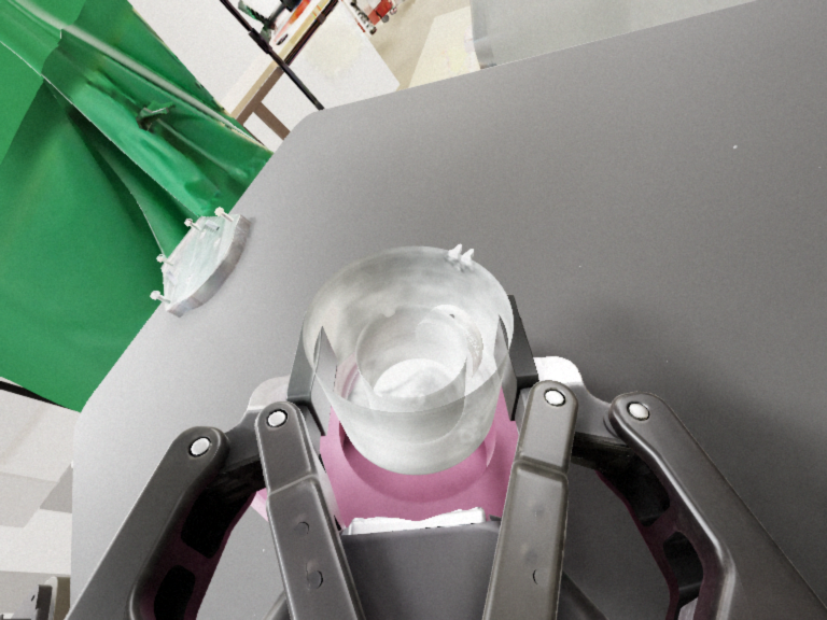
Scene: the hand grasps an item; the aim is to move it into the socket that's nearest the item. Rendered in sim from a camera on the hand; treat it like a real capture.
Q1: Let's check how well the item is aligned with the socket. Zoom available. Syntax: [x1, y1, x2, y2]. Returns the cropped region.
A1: [200, 230, 580, 610]
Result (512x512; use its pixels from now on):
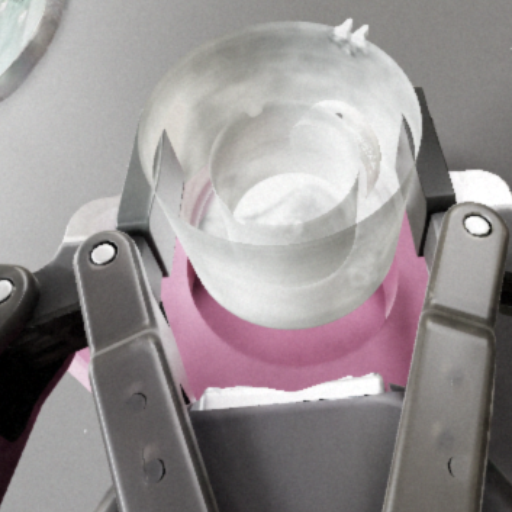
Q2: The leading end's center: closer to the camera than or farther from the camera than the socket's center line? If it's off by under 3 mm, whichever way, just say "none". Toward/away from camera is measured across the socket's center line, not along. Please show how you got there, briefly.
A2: Leading end at (292, 225), socket at (293, 258)
Gap along the axis ≈ 6.7 mm
Pushed straight in, it lands at (291, 239)
Its miss has a component of 18.6 px farther from the camera
Scale that way ≈ 3.07 px/mm
Offset = 18.6 / 3.07 = 6.1 mm
So: farther
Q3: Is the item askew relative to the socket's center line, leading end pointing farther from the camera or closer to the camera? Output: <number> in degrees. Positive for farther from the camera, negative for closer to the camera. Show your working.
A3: Leading end at (292, 225)
30 mm back along its center line: (284, 166)
If it were straight, that would be at (300, 154)
The difference has a component of 11.9 px closer to the camera
At about 3.15 px/mm, that's 11.9 / 3.15 = 3.8 mm
Its tail end leans asin(3.8 / 30) = 7° that way, so its leading end points farther from the camera
So: +7
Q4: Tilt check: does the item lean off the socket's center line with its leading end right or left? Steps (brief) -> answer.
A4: Leading end at (292, 225)
30 mm back along its center line: (284, 166)
If it were straight, that would be at (300, 154)
The difference has a component of 13.9 px left
At about 4.16 px/mm, that's 13.9 / 4.16 = 3.3 mm
Its tail end leans asin(3.3 / 30) = 6° that way, so its leading end points right
So: right
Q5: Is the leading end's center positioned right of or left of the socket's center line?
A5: left
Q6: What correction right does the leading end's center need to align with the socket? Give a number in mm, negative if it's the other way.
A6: +1.1
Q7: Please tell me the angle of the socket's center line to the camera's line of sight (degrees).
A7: 31°
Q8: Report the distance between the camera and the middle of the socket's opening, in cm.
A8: 15.8 cm
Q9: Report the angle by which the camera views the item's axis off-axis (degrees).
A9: 28°
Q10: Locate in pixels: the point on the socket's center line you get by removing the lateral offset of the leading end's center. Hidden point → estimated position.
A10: (294, 244)
